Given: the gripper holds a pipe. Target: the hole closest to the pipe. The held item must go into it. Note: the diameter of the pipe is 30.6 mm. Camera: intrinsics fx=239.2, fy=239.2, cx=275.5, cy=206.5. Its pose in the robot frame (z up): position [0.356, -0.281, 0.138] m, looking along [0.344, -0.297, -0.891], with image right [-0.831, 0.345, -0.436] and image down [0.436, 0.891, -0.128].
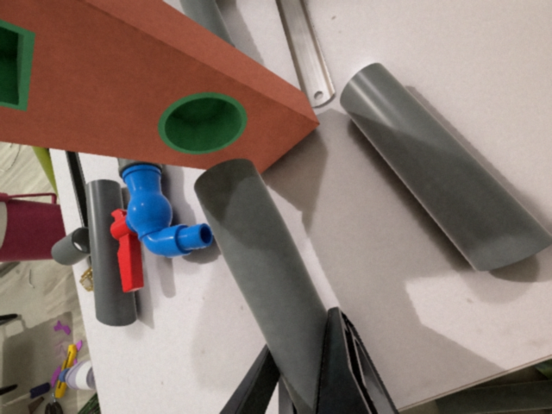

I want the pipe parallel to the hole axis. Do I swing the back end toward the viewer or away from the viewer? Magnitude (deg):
toward, 3 degrees

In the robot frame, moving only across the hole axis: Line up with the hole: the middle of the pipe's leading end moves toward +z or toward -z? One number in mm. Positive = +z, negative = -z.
+14

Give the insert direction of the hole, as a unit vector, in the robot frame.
[0.00, -1.00, 0.00]

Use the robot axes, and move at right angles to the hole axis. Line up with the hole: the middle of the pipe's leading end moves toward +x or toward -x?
-x

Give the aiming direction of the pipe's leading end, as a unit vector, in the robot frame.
[0.08, -0.99, 0.10]

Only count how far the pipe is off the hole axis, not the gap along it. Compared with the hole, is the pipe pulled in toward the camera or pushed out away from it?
Pushed out

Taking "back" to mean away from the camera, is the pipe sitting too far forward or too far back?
too far back

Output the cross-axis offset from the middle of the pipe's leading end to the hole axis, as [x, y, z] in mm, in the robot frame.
[-6.9, 0.0, 13.9]
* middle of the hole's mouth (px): (205, 127)
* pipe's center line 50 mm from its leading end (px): (272, 276)
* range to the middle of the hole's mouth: 11.2 cm
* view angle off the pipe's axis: 65 degrees
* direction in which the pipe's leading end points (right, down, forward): [-0.45, -0.86, 0.23]
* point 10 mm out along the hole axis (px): (211, 146)
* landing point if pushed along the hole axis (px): (215, 147)
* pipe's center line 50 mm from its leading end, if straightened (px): (259, 282)
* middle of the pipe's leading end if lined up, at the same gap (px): (216, 161)
